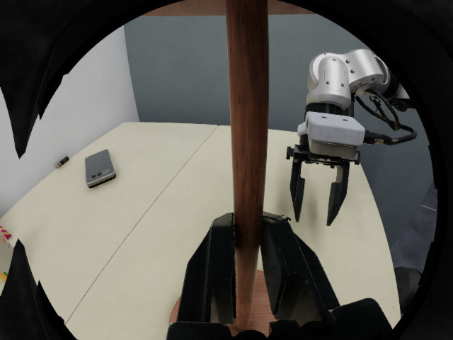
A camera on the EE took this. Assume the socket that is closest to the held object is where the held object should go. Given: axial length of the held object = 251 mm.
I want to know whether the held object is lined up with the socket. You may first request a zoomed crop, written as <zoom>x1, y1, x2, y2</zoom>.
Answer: <zoom>190, 240, 290, 340</zoom>
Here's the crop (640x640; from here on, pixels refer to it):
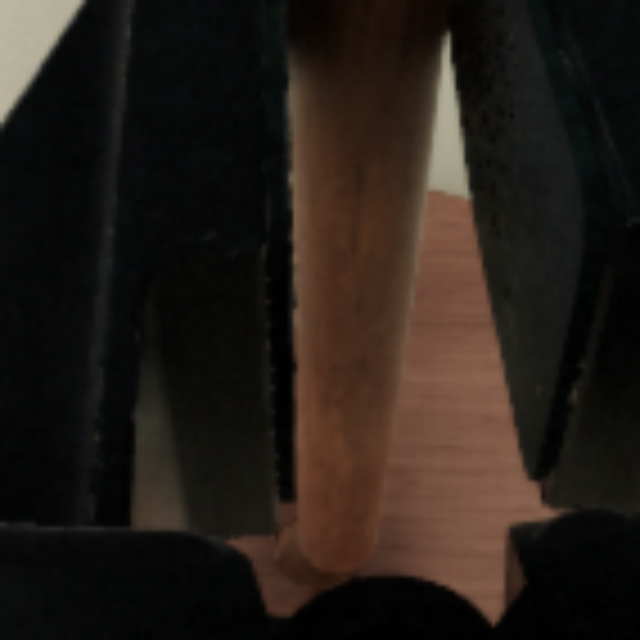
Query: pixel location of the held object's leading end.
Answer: (338, 539)
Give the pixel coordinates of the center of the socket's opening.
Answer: (316, 550)
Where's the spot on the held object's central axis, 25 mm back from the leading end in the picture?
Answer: (342, 493)
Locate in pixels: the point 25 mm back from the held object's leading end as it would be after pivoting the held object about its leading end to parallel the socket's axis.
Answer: (341, 500)
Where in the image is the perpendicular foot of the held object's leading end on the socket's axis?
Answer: (316, 547)
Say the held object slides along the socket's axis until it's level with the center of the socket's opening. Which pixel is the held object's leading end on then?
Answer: (338, 543)
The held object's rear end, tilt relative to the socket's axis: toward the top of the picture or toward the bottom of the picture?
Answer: Up
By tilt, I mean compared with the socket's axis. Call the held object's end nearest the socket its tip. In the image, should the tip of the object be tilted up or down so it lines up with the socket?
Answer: up
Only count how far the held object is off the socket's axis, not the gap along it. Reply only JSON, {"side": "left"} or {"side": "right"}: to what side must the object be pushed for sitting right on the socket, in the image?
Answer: {"side": "left"}
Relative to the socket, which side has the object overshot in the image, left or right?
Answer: Right
